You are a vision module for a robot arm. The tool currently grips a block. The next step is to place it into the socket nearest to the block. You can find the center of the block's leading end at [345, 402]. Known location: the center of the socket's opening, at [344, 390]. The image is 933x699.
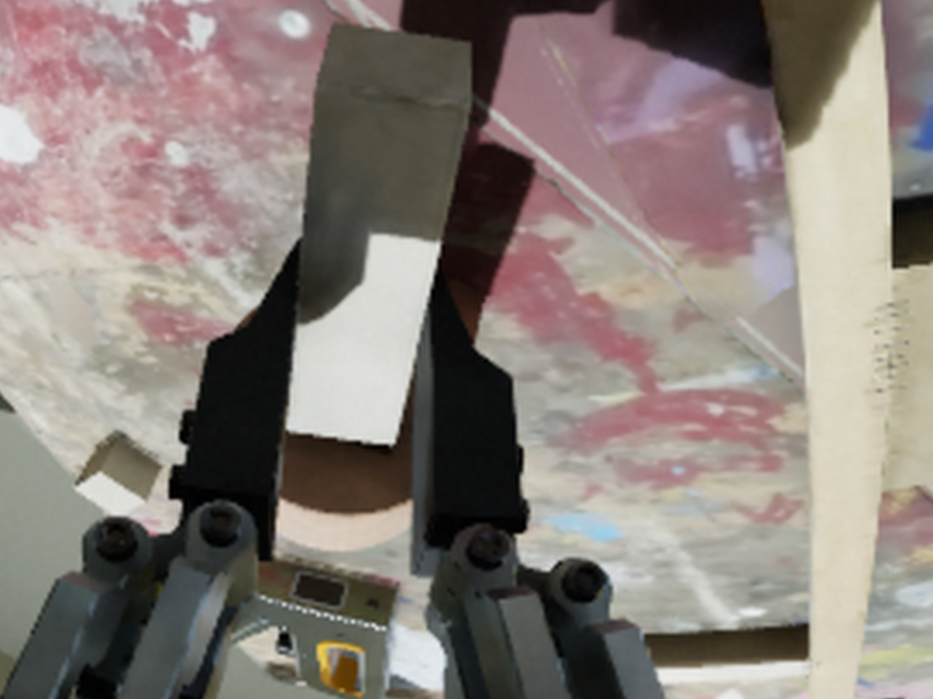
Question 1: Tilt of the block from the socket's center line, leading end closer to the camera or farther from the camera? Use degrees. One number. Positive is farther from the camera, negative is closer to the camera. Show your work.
Leading end at [345, 402]
50 mm back along its center line: [371, 228]
If it were straight, that would be at [363, 292]
The difference has a component of 69.9 px farther from the camera
At about 5.1 px/mm, that's 69.9 / 5.1 = 13.7 mm
Its rear end leans asin(13.7 / 50) = 16° that way, so its leading end points closer to the camera
Answer: -16
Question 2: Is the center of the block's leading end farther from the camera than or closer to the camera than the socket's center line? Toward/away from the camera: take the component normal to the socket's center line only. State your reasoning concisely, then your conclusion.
Leading end at [345, 402], socket at [344, 390]
Gap along the axis ≈ 4.1 mm
Pushed straight in, it lands at [343, 409]
Its miss has a component of 18.9 px closer to the camera
Scale that way ≈ 4.22 px/mm
Offset = 18.9 / 4.22 = 4.5 mm
Answer: Closer
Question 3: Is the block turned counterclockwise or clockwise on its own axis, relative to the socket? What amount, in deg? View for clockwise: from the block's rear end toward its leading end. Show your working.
Across its leading end, its midline runs from [292, 395] to [397, 410]
Matched to the socket, that would run from [294, 389] to [396, 416]
So it's rolled about 9° counterclockwise
Answer: Counterclockwise, 9°
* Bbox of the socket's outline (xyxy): [269, 327, 417, 456]
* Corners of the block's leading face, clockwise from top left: [298, 361], [400, 376], [394, 446], [286, 430]
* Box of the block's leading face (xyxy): [286, 361, 400, 446]
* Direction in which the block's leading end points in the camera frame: [-0.15, 0.79, 0.59]
